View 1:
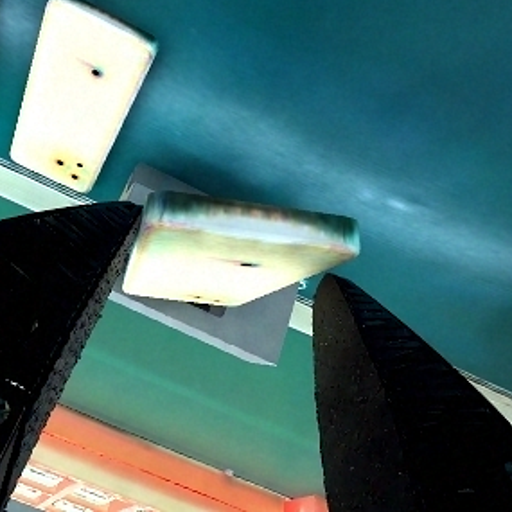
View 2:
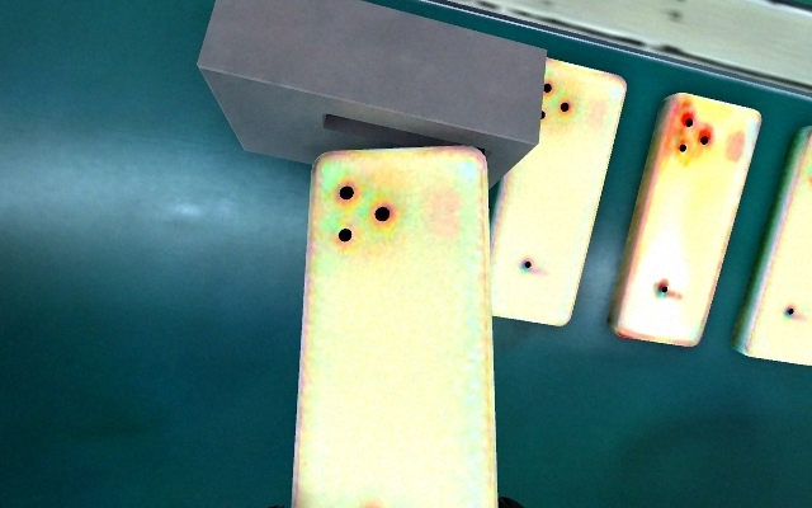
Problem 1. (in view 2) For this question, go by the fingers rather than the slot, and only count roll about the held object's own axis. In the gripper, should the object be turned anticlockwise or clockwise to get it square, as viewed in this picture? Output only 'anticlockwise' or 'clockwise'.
clockwise

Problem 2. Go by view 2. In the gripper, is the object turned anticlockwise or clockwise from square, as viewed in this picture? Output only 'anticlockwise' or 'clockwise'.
anticlockwise

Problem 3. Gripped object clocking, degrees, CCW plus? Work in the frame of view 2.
+12.1°

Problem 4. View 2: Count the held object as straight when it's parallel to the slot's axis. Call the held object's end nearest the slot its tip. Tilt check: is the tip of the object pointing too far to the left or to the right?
left

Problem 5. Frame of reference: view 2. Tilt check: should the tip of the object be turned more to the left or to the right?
right

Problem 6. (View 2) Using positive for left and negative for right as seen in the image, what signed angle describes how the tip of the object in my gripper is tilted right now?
8.1°

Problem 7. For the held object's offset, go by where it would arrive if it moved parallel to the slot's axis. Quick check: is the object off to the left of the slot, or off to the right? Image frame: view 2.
It's off to the left.

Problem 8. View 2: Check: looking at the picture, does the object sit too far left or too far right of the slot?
Too far left

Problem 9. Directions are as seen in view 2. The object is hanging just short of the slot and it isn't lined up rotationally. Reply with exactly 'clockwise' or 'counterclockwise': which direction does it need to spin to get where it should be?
clockwise

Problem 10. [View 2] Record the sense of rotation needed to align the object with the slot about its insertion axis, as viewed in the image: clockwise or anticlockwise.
clockwise

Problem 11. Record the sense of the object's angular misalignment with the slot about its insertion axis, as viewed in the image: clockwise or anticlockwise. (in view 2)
anticlockwise

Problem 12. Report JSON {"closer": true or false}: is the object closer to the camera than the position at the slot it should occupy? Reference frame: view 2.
{"closer": true}

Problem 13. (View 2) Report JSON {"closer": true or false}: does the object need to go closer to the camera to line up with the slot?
{"closer": false}
